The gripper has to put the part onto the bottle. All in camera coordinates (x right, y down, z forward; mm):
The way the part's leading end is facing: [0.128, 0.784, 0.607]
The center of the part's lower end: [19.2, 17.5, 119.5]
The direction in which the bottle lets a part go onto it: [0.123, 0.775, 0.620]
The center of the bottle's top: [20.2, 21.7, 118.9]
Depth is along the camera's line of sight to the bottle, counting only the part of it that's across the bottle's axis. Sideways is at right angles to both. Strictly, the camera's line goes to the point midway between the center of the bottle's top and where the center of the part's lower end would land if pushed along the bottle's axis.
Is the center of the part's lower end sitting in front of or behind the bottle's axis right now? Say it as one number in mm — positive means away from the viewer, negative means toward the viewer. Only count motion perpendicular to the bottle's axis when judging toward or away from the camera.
3.0
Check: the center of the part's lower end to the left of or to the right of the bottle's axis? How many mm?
0.9 mm left
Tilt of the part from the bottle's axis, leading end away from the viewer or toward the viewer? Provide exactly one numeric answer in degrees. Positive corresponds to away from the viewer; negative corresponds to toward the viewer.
-1
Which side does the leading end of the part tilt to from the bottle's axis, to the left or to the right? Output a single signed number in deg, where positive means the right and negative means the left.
0
